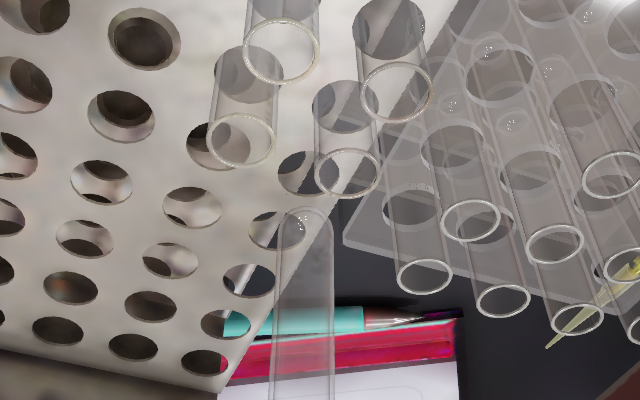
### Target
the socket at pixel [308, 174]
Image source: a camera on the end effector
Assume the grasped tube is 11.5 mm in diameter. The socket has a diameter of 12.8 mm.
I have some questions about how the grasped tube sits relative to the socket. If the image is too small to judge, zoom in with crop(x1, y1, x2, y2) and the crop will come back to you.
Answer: crop(140, 100, 440, 400)
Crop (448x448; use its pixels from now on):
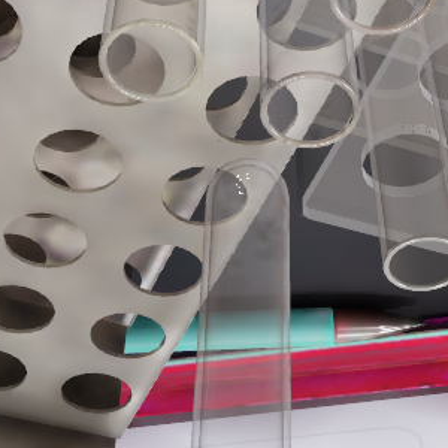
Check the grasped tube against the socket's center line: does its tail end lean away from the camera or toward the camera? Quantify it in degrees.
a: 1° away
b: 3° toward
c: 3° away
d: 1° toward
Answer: c
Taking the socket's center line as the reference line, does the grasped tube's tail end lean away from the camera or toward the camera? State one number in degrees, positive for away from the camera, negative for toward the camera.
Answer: 3
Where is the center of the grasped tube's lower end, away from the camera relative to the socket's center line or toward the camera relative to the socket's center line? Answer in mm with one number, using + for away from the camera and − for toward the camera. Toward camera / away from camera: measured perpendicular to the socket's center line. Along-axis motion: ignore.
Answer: 9.0
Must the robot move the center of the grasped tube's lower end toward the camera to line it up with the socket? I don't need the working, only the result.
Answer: yes
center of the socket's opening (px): [251, 111]
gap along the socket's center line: 2.1 mm
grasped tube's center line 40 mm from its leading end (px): [241, 420]
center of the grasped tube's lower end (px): [248, 168]
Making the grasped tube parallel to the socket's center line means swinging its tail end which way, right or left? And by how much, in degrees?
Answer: right, 1°
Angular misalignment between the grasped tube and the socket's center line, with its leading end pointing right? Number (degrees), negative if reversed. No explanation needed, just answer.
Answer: 1
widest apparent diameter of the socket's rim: 93 px
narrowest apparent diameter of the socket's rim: 69 px
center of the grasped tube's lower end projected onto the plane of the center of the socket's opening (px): [248, 158]
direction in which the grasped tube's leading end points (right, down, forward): [0.01, -0.73, 0.68]
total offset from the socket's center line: 9.0 mm
